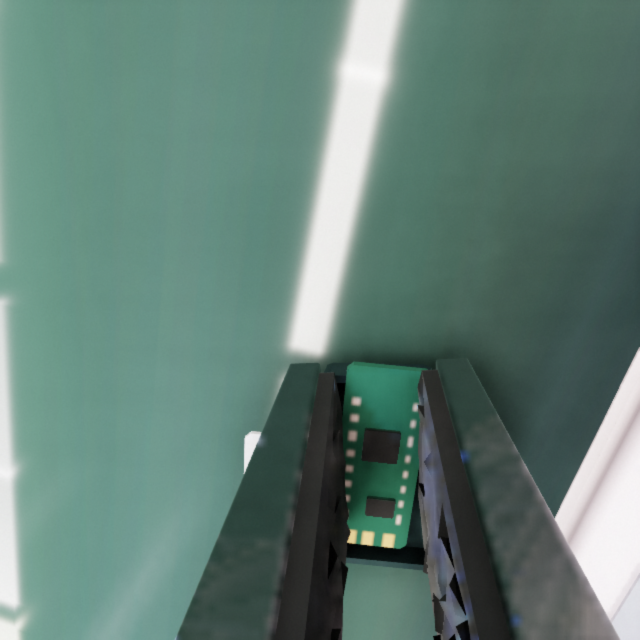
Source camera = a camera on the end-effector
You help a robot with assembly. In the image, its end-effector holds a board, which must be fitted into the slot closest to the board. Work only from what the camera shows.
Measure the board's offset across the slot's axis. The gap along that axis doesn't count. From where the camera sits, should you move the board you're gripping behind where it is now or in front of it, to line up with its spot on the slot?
Behind
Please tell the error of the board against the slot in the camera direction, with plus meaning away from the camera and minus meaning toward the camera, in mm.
-4.5 mm
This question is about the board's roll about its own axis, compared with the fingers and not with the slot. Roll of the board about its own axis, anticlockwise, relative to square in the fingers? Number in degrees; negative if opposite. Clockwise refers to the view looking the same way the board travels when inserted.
-8
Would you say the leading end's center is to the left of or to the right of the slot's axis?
left
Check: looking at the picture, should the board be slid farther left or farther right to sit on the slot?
Farther right
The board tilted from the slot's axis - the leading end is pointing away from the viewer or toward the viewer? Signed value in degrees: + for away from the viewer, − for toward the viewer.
3
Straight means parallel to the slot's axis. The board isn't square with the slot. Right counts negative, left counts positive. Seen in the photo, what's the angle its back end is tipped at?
-7°
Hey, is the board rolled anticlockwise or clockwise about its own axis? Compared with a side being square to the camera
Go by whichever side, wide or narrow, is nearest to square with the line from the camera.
clockwise
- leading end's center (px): x=378, y=457
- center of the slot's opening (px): x=379, y=478
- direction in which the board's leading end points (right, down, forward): [0.08, -0.35, 0.93]
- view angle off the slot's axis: 39 degrees
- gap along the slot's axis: 1.3 mm
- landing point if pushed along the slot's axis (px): x=379, y=452
